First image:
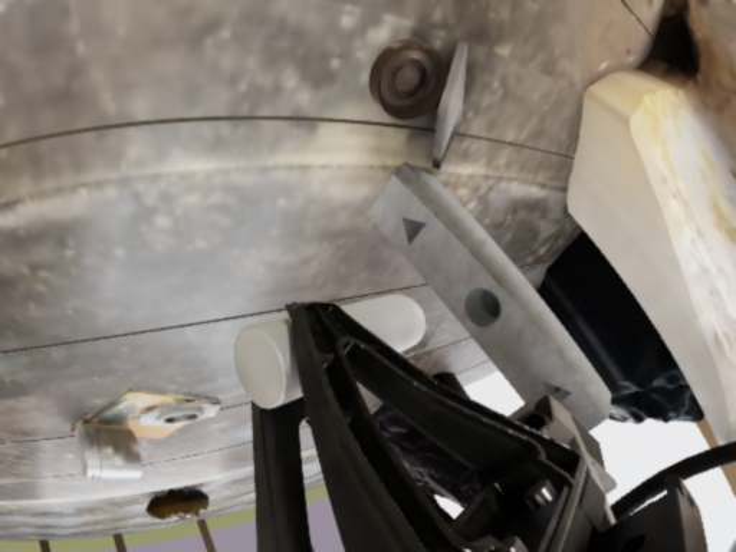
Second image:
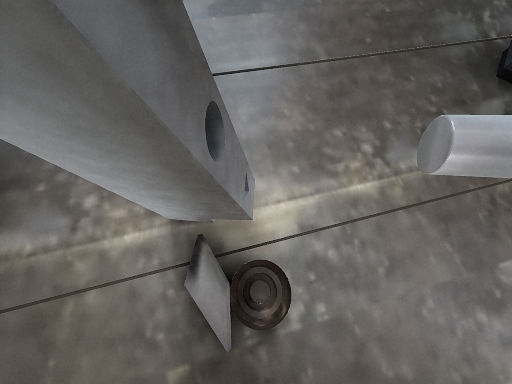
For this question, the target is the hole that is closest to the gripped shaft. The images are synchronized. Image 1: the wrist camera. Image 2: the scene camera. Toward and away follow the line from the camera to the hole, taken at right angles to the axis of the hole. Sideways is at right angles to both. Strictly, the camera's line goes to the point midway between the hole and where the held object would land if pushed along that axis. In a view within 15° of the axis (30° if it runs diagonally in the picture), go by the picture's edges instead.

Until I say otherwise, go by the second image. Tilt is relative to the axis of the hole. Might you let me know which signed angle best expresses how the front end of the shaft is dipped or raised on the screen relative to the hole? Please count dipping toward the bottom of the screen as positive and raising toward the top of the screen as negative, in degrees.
-4°

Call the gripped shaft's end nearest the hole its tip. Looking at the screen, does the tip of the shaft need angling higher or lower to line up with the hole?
Lower

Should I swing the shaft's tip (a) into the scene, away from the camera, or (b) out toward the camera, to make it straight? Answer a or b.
b

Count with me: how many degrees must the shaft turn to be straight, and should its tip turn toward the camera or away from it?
5 degrees, toward the camera.

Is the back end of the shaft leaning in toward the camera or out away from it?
toward

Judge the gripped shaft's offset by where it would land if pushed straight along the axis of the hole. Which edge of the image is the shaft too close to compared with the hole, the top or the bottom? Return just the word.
bottom

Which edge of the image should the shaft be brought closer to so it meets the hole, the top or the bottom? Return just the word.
top

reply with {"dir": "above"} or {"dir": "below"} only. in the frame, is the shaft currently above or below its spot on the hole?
{"dir": "below"}

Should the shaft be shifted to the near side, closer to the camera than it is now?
Yes
